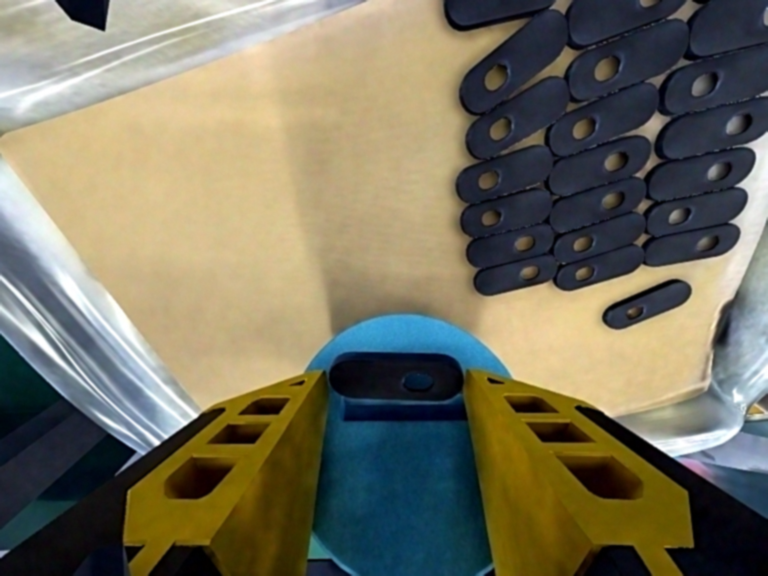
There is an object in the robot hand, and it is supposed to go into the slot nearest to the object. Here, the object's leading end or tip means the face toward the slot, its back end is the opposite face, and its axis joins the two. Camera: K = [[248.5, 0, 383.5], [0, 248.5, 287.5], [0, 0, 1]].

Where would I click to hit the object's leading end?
(395, 397)
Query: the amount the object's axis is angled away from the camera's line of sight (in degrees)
41
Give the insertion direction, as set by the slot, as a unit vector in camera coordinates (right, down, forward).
[0.03, 0.70, 0.72]
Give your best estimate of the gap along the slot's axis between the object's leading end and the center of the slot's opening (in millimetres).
9.9
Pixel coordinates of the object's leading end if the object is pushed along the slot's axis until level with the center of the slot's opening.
(395, 406)
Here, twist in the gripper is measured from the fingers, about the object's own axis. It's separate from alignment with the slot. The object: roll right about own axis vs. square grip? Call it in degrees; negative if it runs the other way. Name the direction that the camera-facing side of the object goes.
-1
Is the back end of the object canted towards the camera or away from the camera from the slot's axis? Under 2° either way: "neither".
Away
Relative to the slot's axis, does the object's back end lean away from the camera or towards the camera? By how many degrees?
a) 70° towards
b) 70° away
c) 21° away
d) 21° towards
c
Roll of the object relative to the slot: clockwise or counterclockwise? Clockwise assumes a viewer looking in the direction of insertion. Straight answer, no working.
Clockwise
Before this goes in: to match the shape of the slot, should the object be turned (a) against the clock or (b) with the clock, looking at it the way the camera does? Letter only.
a
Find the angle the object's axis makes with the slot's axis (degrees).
21
